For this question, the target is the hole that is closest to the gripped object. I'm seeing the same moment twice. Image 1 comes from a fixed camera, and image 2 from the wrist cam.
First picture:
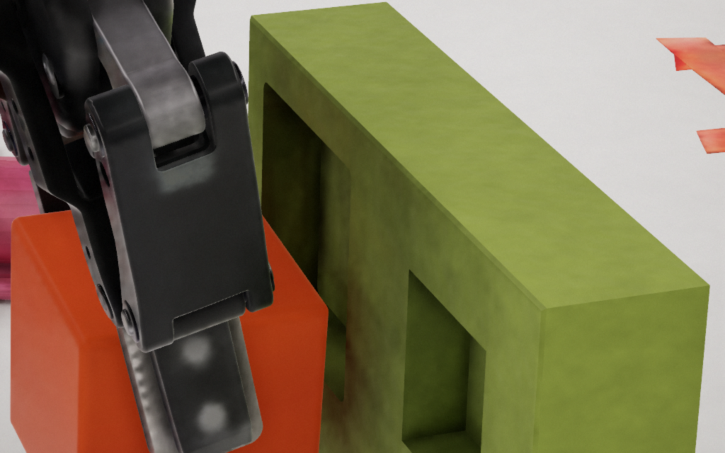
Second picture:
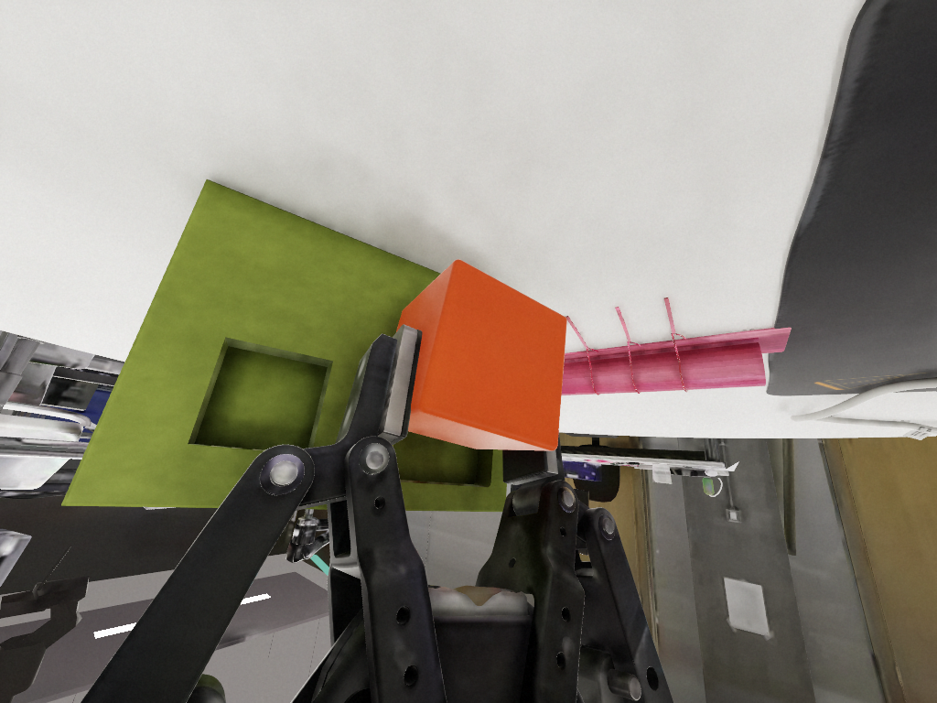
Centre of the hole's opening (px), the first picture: (303, 239)
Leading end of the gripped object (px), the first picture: (280, 349)
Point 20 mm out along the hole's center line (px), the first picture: (210, 251)
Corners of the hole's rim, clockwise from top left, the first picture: (263, 79), (351, 170), (343, 405), (259, 301)
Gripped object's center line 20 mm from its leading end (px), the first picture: (186, 363)
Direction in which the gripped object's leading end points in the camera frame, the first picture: [0.93, -0.13, 0.35]
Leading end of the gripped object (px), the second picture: (439, 379)
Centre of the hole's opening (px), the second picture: (449, 425)
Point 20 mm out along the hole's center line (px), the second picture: (473, 423)
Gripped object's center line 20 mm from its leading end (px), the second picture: (462, 371)
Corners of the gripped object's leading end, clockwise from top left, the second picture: (401, 309), (493, 348), (476, 449), (368, 421)
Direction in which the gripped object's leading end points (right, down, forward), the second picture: [-0.52, 0.24, 0.82]
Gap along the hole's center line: 9 mm
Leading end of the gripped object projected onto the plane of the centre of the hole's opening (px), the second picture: (430, 382)
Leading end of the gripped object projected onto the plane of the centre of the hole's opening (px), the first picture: (322, 343)

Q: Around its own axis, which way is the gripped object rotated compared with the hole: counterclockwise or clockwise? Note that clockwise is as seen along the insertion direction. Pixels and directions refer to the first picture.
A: Clockwise

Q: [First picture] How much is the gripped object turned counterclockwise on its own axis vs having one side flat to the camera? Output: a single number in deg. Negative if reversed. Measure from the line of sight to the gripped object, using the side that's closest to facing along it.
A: -34

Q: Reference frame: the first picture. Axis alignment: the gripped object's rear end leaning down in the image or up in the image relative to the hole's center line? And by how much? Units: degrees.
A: 1° down

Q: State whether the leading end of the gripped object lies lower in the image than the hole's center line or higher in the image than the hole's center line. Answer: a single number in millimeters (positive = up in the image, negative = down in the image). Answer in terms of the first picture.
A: -21

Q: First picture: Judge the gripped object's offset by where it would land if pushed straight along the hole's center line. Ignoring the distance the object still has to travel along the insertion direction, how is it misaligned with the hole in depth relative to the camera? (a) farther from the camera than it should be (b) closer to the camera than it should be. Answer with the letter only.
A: b

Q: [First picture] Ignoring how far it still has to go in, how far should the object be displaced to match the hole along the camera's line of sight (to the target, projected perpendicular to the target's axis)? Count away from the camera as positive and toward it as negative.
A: +3 mm
